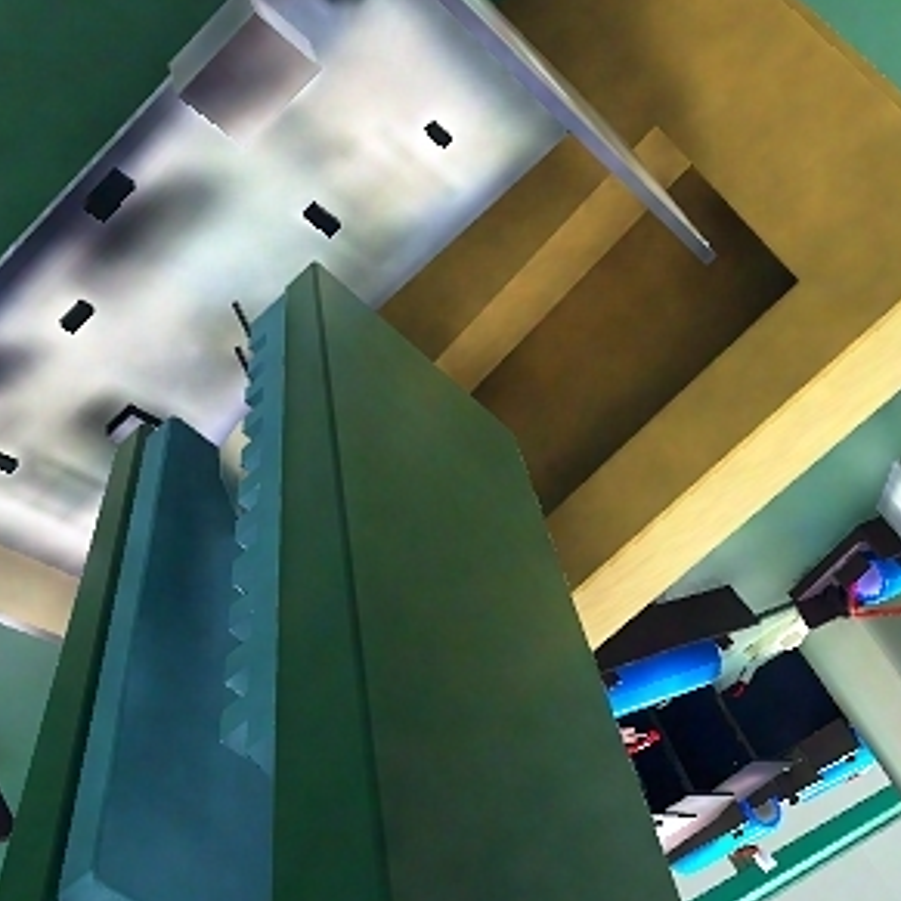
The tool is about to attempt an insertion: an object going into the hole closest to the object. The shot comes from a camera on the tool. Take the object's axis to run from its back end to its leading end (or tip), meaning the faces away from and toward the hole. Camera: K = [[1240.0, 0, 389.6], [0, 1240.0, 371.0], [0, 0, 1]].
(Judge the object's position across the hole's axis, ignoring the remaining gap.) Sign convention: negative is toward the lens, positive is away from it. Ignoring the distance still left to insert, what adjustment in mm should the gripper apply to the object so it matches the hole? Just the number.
-3.4

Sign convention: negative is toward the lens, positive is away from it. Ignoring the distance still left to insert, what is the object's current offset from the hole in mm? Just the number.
3.4

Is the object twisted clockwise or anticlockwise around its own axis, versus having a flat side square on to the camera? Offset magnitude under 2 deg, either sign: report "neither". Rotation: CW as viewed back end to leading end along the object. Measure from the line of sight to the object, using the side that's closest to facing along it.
Clockwise

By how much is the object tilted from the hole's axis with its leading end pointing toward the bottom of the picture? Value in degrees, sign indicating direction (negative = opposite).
20

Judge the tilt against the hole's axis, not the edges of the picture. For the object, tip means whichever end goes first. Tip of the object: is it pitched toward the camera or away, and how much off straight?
Toward, 9°
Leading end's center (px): [405, 425]
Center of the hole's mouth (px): [480, 444]
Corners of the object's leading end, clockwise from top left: [170, 552], [626, 141], [717, 256], [194, 696]
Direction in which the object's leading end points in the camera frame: [0.66, 0.44, 0.61]
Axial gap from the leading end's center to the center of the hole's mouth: 8.8 mm
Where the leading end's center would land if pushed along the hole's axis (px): [455, 431]
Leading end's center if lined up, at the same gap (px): [430, 439]
